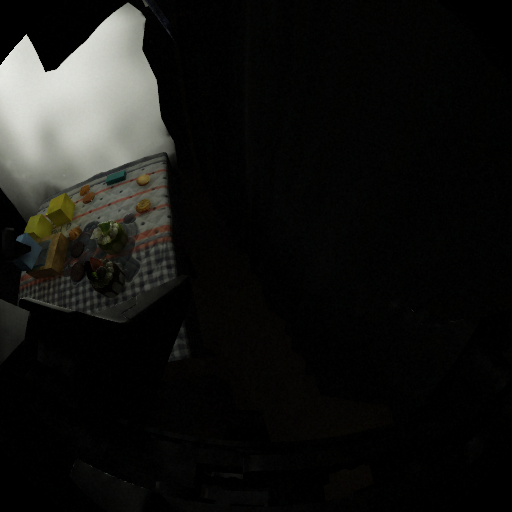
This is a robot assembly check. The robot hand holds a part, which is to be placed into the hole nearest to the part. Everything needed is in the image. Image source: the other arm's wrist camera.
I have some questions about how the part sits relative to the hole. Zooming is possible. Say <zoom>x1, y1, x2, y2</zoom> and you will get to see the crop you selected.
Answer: <zoom>0, 200, 100, 300</zoom>
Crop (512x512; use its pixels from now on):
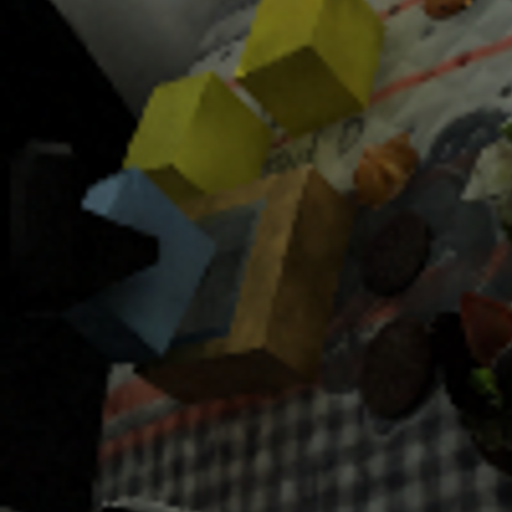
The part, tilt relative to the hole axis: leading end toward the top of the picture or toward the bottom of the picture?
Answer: down
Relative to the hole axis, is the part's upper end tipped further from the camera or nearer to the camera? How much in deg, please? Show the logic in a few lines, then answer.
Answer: If it were straight, the part would be seen about 59° from end-on
It's seen about 72° from end-on
Its upper end leans 72 - 59 = 13° further from the camera, so its leading end points nearer to the camera
Answer: 13 deg further
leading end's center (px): [165, 307]
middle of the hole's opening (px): [203, 275]
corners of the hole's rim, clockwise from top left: [185, 230], [256, 210], [225, 325], [154, 340]
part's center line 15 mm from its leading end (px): [144, 288]
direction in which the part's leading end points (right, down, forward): [0.14, 0.58, 0.80]
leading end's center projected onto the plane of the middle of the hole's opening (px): [185, 321]
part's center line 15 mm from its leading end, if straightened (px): [145, 292]
